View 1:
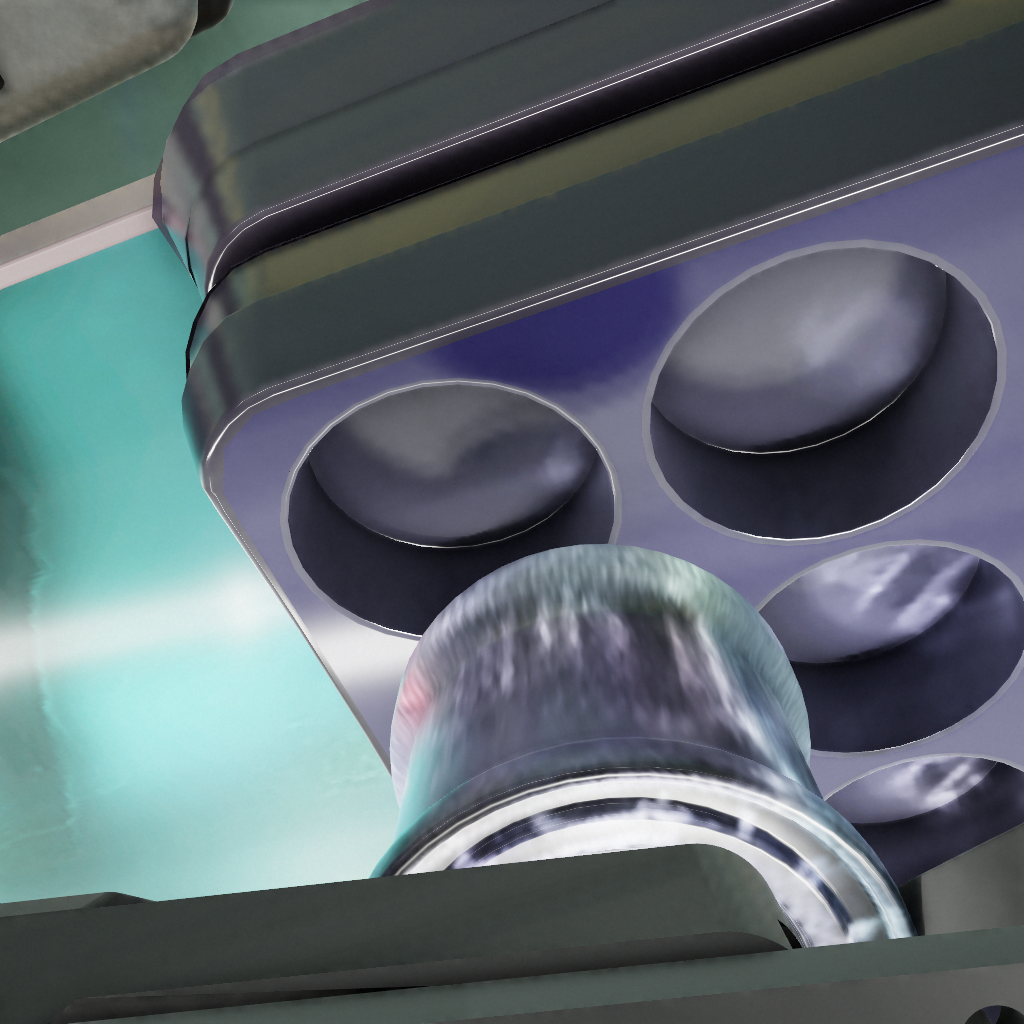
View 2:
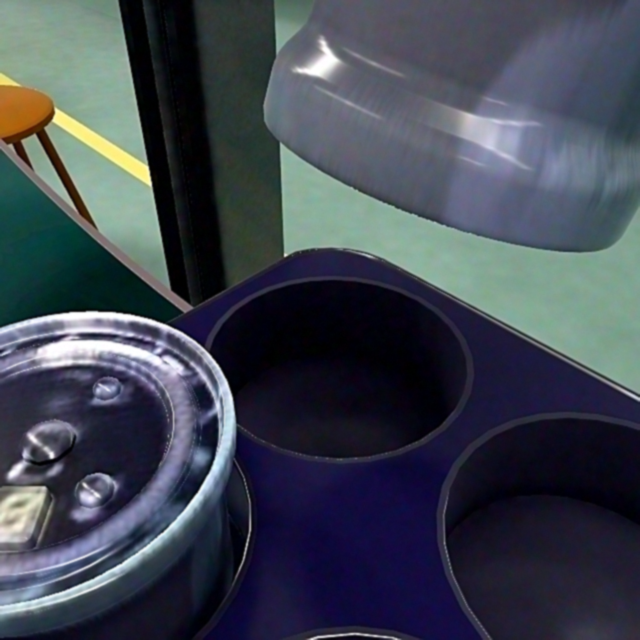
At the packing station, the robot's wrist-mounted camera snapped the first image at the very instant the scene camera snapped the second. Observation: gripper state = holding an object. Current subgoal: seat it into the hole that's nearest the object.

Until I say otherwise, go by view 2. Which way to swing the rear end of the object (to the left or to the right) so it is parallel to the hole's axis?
Left
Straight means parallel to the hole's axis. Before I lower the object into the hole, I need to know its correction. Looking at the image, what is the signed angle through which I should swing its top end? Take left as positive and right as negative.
15°
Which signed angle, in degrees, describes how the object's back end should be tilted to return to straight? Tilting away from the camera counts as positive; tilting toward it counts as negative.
-12°
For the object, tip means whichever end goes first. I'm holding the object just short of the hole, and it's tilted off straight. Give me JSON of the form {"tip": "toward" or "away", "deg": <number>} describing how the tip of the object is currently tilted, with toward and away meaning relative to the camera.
{"tip": "toward", "deg": 12}
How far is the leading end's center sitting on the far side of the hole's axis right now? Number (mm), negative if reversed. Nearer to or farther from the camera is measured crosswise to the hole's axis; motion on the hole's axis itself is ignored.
-18.5
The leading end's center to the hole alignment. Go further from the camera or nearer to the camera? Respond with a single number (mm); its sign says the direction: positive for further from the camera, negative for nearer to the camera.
18.5
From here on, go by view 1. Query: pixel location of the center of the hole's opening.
[451, 520]
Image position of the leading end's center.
[596, 728]
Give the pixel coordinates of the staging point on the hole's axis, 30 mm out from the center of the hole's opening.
[449, 610]
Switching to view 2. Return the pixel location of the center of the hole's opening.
[336, 355]
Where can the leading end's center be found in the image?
[439, 166]
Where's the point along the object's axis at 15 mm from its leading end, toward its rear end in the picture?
[470, 88]
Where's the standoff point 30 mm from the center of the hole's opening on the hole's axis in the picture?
[338, 270]
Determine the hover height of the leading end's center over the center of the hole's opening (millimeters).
69.9
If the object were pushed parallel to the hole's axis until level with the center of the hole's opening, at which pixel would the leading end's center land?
[407, 410]
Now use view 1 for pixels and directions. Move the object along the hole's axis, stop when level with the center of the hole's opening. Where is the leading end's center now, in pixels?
[569, 489]
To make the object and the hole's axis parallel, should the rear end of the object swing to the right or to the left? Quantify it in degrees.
1° right
